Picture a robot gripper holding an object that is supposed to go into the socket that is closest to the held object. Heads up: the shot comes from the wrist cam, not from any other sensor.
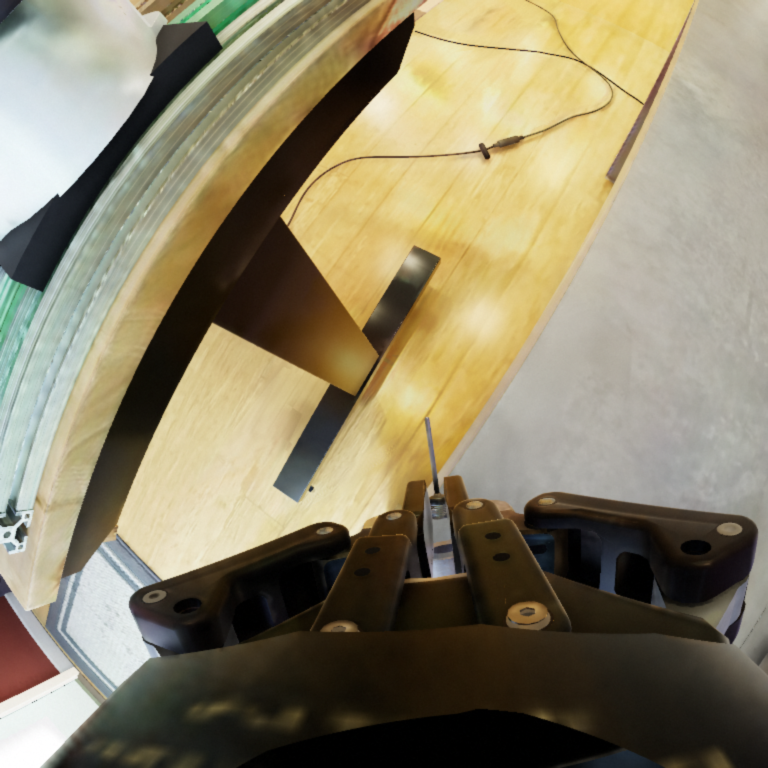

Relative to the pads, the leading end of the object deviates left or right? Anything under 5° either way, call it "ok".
ok
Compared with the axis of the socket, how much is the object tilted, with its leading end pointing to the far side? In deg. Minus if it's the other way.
3
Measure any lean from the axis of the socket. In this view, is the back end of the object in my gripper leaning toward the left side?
No
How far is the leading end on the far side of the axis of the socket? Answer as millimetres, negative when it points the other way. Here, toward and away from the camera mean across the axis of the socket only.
5
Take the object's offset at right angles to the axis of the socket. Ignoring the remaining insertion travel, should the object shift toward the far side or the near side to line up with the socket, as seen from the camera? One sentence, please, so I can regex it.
It should shift toward the near side.
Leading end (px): [440, 517]
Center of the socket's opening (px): [444, 548]
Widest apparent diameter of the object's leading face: 20 px
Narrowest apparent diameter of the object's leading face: 5 px
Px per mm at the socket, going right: 2.7
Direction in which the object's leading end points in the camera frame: [0.14, 0.98, -0.11]
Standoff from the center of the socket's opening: 11 mm
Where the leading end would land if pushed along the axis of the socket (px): [444, 544]
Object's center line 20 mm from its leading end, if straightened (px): [431, 465]
